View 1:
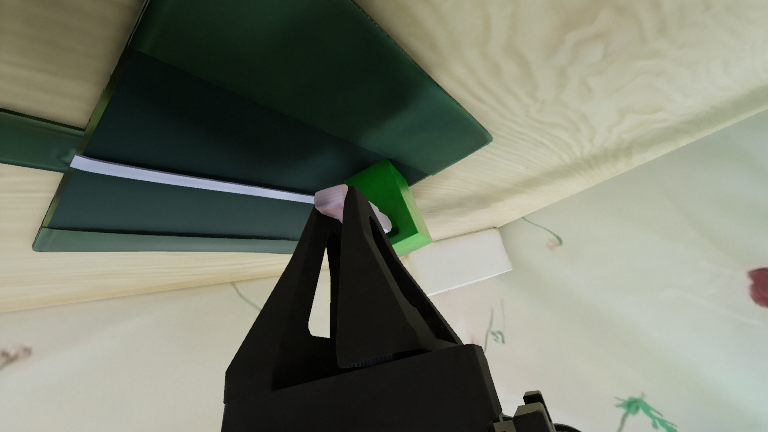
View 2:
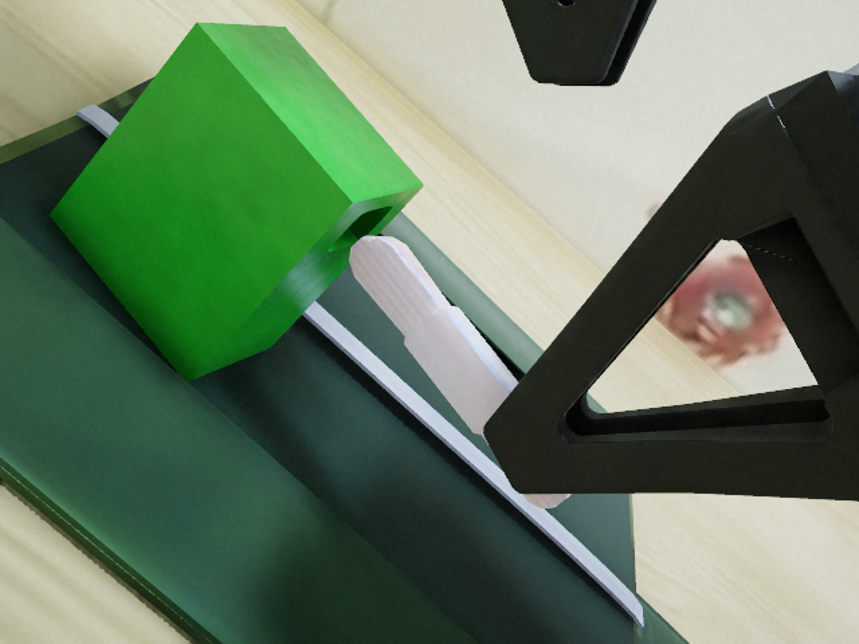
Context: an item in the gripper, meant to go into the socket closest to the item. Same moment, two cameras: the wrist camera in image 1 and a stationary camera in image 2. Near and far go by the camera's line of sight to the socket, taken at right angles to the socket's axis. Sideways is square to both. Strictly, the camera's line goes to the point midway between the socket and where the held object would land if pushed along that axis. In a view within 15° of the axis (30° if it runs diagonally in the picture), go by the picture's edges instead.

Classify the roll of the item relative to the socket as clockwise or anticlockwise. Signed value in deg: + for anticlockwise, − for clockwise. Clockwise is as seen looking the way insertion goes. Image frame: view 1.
-13
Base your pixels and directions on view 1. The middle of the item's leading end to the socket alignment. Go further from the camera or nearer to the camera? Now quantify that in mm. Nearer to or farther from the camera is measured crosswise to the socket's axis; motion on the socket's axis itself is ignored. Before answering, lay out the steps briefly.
View 1: leading end at (381, 227), socket at (385, 229)
View 2: leading end at (366, 242), socket at (360, 228)
Let g be the gap along the axis, d the offset away from view 1's camera, and s the offset downward in view 1
s ≈ -0.1 mm
In view 1 it looks 2.9 mm out along the axis: 0.37 g + 0.93 d = 2.9
In view 2 it looks 2.8 mm out along the axis: 0.98 g + 0.2 d + 0.09 s = 2.8
Solving: g = 2.4 mm, d = 2.2 mm
=> Nearer, 2.2 mm
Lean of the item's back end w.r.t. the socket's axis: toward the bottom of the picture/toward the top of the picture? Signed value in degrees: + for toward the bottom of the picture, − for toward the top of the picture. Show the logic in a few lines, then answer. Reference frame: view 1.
Leading end at (381, 227)
50 mm back along its center line: (342, 204)
If it were straight, that would be at (343, 209)
The difference has a component of 4.1 px toward the top of the picture
At about 2.21 px/mm, that's 4.1 / 2.21 = 1.9 mm
Its back end leans asin(1.9 / 50) = 2° that way, so its leading end points toward the bottom of the picture
=> -2
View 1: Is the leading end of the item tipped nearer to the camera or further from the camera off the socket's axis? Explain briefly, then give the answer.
If it were straight, the item would be seen about 23° from end-on
It's seen about 24° from end-on
Its back end leans 24 - 23 = 1° further from the camera, so its leading end points nearer to the camera
=> Nearer
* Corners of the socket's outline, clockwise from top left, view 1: (371, 226), (393, 215), (400, 233), (378, 243)
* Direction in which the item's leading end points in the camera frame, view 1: [0.35, 0.24, 0.91]
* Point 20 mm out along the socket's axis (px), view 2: (426, 304)
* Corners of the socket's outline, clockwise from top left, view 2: (362, 212), (396, 204), (359, 243), (323, 253)
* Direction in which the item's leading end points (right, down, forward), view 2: [-0.61, -0.78, 0.12]
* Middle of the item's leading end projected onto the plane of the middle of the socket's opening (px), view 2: (358, 233)
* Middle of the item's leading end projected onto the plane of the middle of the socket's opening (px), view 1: (382, 228)
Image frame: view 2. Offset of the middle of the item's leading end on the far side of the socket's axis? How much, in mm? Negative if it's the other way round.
2.0
